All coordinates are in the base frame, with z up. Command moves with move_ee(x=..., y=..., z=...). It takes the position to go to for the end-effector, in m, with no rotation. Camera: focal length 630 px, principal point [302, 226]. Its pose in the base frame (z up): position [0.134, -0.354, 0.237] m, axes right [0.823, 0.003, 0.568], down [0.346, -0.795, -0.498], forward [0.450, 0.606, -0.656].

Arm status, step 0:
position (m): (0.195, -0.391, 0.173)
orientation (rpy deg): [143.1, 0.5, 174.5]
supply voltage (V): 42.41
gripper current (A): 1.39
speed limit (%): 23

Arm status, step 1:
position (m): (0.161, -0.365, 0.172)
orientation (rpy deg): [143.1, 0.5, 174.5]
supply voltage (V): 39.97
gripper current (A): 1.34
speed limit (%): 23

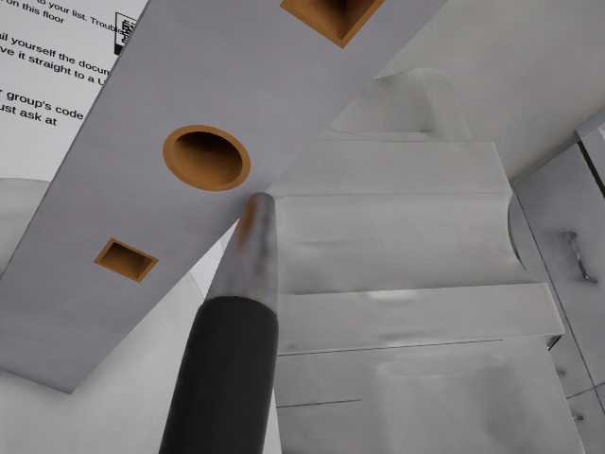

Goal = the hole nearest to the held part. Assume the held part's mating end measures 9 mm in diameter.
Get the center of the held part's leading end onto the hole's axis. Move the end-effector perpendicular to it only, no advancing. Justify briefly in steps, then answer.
Now at (0.161, -0.365, 0.172)
Move by (-0.009, 0.001, 0.000)
x: 0.161 - 0.009 = 0.152
y: -0.365 + 0.001 = -0.364
z: 0.172 + 0.000 = 0.172
Answer: move_ee(x=0.152, y=-0.364, z=0.172)
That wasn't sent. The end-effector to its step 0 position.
move_ee(x=0.195, y=-0.391, z=0.173)
